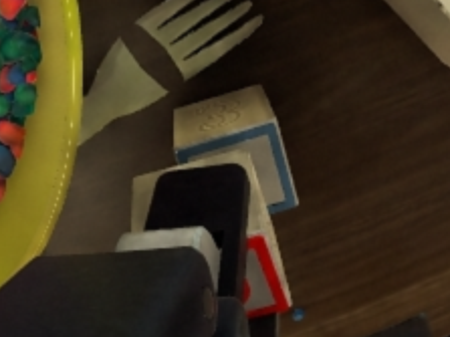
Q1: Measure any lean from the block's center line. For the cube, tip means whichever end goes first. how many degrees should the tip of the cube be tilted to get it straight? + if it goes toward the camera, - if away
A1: -12°
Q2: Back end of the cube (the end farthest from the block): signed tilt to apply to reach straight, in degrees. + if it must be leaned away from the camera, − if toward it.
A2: -12°
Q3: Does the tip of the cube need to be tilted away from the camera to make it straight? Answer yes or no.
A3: yes
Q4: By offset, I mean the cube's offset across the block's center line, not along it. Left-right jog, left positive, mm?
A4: -9.8 mm
